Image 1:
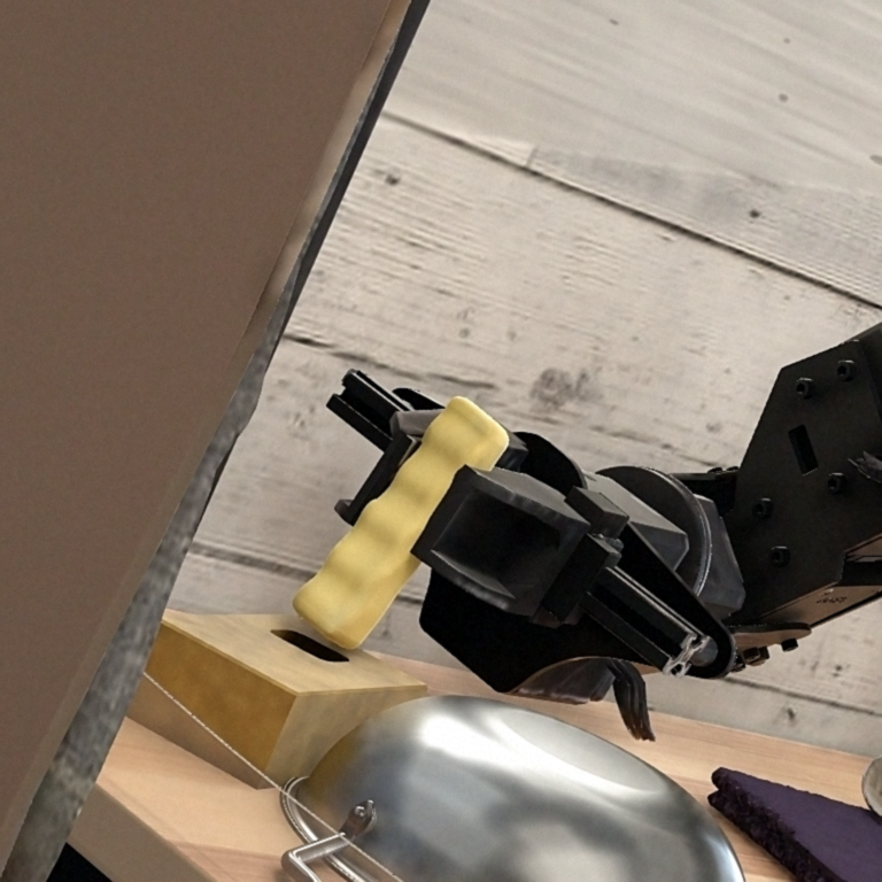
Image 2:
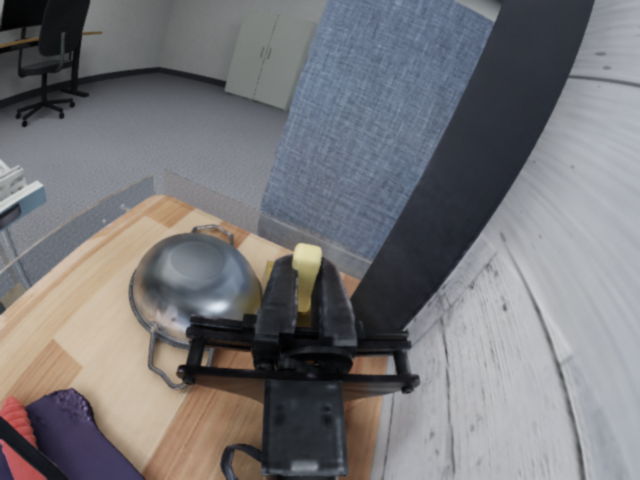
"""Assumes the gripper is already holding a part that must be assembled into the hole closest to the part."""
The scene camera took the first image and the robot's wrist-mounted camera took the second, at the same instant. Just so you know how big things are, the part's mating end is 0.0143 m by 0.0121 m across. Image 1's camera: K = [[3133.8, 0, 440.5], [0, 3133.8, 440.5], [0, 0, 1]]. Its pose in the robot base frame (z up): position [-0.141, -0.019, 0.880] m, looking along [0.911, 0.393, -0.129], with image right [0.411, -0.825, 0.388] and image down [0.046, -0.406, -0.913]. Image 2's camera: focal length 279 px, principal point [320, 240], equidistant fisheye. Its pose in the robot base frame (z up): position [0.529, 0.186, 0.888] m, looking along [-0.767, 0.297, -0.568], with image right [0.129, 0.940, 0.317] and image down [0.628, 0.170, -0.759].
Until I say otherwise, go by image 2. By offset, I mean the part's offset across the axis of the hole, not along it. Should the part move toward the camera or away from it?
away

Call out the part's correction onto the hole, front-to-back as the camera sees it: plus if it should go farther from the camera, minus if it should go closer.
+1 mm

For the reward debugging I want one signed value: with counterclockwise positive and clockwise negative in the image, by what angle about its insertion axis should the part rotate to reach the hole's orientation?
10.2°

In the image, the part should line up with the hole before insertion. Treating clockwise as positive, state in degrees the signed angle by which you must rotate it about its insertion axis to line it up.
-10.2°

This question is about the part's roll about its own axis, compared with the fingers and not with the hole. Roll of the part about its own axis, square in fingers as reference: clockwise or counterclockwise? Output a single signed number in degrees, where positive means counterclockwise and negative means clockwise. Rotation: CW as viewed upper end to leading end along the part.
-6.1

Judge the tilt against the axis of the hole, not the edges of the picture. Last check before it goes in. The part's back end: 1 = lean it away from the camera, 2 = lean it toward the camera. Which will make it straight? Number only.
1

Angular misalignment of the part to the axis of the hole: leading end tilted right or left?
right

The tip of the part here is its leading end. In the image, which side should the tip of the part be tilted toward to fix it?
Left
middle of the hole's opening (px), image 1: [310, 645]
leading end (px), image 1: [319, 630]
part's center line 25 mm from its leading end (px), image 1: [395, 531]
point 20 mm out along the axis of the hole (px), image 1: [348, 554]
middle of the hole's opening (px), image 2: [296, 306]
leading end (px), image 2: [298, 304]
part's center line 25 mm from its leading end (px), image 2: [302, 284]
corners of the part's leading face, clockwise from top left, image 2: [288, 295], [309, 298], [307, 314], [286, 310]
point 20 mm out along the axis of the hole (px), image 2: [305, 286]
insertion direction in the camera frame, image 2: [-0.32, 0.76, 0.57]
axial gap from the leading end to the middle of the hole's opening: 3 mm
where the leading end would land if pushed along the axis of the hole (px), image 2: [296, 307]
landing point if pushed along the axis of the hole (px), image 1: [313, 646]

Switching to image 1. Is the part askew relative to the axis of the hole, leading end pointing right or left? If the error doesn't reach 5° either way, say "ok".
left

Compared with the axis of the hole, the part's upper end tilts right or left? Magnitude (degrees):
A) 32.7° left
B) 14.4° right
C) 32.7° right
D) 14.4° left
B

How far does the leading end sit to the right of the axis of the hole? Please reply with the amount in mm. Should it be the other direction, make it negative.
1
